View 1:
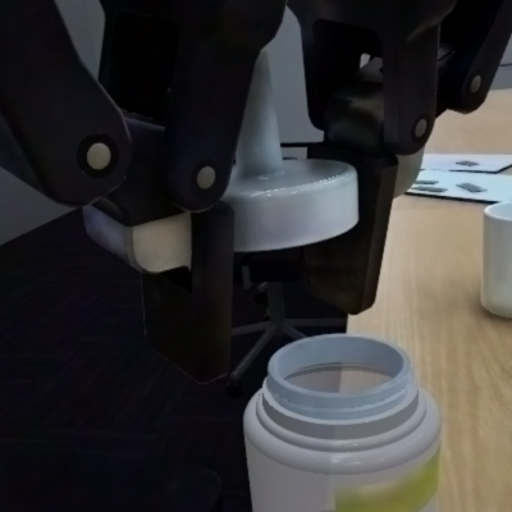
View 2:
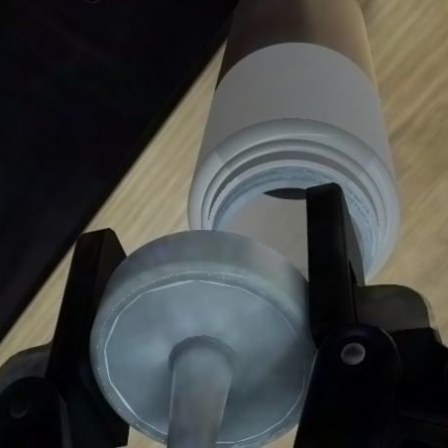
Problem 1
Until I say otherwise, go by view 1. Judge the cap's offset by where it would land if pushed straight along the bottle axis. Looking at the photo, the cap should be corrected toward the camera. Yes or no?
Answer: No
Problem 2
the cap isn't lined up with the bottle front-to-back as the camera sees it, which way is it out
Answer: forward, toward the camera
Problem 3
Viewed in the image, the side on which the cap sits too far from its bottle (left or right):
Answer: Left
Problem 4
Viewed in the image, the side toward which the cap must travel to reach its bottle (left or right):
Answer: Right
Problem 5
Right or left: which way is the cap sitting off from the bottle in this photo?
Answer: left
